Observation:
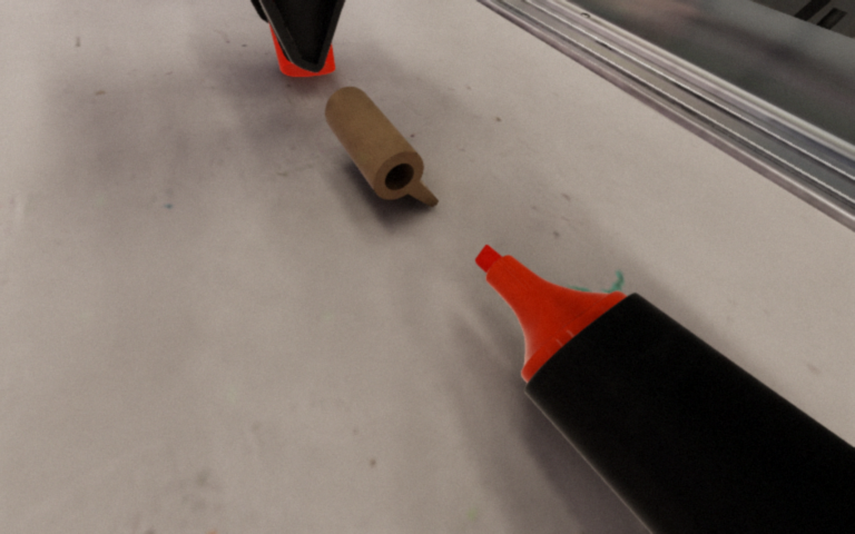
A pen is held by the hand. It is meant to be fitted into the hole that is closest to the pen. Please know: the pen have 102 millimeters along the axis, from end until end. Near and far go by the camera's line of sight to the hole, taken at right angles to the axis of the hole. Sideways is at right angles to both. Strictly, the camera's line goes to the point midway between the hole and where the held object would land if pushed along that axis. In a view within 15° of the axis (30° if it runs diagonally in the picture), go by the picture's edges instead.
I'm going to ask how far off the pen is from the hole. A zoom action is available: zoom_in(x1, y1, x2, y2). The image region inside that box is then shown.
zoom_in(330, 120, 600, 390)
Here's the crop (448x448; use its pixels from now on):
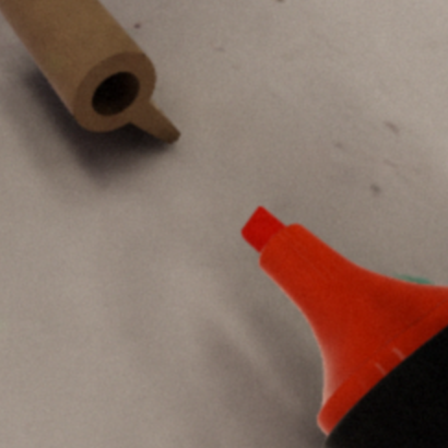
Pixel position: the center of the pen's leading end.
[248, 217]
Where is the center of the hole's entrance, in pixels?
[116, 94]
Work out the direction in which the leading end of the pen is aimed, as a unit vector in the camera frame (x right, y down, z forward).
[-0.54, -0.60, 0.58]
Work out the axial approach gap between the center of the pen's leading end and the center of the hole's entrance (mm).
32.5
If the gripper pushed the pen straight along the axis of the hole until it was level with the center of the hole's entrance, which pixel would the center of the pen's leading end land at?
[133, 78]
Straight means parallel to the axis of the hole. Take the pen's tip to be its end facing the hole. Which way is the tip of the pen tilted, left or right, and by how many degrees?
Left, 8 degrees
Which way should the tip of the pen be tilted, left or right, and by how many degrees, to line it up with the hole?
Right, 8 degrees
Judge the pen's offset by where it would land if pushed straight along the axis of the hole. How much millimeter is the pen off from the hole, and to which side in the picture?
4.0 mm to the right
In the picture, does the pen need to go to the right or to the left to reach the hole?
It needs to go to the left.
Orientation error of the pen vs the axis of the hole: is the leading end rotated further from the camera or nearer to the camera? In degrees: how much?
11° further
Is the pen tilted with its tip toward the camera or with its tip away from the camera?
It's tilted 11° with its tip away from the camera.
